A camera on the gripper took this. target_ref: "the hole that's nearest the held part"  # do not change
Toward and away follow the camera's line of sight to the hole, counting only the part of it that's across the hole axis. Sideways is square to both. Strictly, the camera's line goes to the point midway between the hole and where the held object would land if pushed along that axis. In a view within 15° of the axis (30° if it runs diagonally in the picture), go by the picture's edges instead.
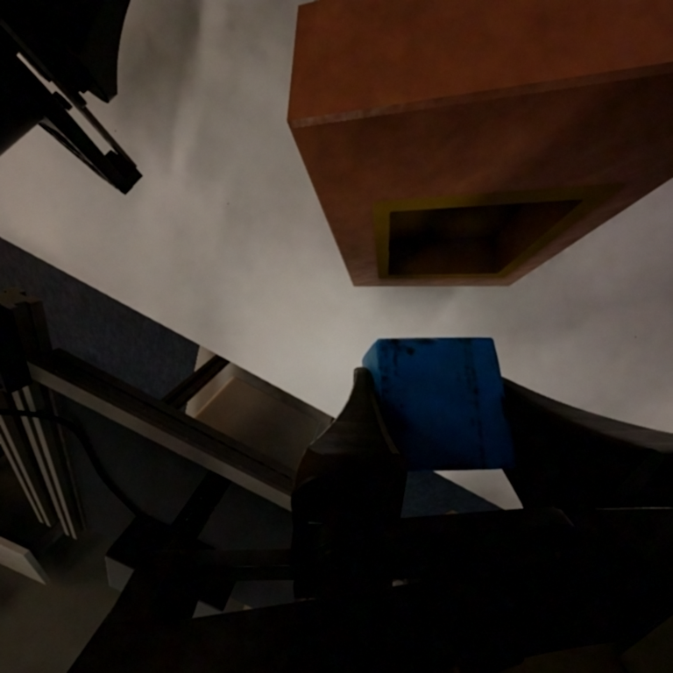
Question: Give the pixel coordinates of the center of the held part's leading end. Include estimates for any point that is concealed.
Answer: (415, 349)
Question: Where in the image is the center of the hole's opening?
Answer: (454, 249)
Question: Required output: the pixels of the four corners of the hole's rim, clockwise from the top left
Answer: (389, 211), (585, 199), (497, 273), (388, 275)
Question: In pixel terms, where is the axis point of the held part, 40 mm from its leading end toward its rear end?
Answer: (424, 432)
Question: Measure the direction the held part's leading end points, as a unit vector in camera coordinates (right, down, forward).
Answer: [-0.02, -0.97, 0.25]
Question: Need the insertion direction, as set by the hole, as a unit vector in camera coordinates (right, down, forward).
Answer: [0.06, -0.99, 0.12]
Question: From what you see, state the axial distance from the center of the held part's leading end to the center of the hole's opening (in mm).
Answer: 39.2 mm
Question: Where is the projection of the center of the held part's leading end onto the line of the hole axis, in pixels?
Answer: (454, 345)
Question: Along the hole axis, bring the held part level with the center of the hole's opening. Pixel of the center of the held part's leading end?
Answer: (417, 275)
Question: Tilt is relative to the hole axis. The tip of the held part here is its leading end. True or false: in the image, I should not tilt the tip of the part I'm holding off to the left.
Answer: True
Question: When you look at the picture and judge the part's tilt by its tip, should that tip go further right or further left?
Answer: The tip should go further right.
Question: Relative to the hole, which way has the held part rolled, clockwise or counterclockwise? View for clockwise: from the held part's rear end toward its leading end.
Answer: clockwise
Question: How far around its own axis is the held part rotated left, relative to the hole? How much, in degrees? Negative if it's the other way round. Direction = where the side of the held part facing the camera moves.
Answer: -12.5
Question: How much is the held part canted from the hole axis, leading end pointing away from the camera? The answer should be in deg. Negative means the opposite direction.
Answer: 5.6
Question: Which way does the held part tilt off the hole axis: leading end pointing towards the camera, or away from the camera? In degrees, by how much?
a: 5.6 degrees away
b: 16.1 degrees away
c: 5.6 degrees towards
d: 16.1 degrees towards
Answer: a
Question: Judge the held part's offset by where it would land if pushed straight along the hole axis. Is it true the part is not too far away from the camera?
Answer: No
